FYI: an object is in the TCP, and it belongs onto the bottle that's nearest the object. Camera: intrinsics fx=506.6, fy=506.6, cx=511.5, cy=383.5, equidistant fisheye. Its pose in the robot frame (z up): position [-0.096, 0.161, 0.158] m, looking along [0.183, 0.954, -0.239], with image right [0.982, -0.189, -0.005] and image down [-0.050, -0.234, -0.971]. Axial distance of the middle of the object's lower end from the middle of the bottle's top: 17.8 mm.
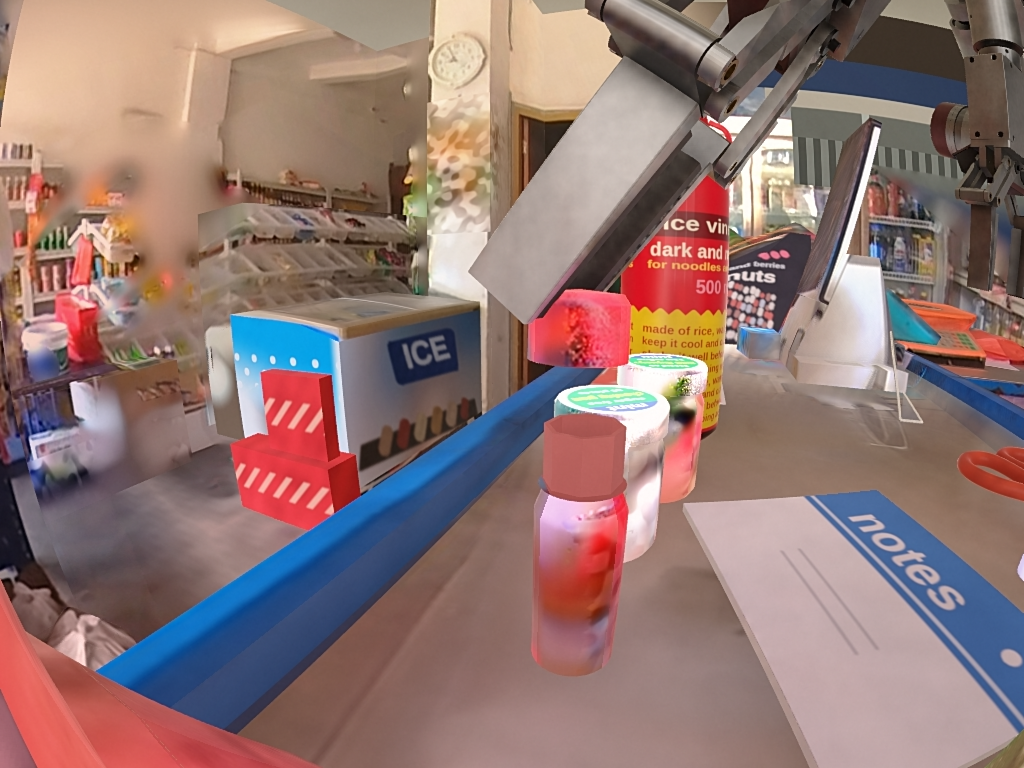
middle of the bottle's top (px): (585, 425)
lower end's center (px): (577, 360)
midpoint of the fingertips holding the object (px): (536, 293)
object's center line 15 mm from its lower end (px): (579, 308)
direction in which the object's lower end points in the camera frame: [-0.02, 0.98, 0.18]
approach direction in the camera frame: [0.01, 0.97, 0.24]
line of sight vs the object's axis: 82 degrees
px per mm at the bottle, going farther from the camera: 1.1
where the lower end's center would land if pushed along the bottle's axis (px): (576, 420)
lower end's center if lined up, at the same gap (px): (587, 364)

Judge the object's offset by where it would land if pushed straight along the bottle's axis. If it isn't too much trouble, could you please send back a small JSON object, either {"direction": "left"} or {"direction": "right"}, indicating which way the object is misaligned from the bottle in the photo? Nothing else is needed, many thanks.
{"direction": "left"}

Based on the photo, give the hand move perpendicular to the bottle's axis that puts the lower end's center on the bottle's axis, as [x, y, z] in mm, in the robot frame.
[1.2, -4.7, 0.0]

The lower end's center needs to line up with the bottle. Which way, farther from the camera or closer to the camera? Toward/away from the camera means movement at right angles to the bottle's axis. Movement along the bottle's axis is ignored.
closer

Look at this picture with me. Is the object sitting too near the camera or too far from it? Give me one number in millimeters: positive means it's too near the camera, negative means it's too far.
-4.0 mm

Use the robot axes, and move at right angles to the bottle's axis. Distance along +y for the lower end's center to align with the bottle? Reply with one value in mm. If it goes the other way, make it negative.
-4.7

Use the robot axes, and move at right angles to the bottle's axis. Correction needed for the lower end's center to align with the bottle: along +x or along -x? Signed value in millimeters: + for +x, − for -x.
+1.2

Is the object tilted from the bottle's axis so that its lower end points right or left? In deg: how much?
1 degree left

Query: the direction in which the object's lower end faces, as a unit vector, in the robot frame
[-0.04, -0.05, -1.00]

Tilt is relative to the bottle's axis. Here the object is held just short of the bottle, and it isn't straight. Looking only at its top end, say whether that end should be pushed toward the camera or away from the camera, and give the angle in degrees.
Toward the camera, 4°
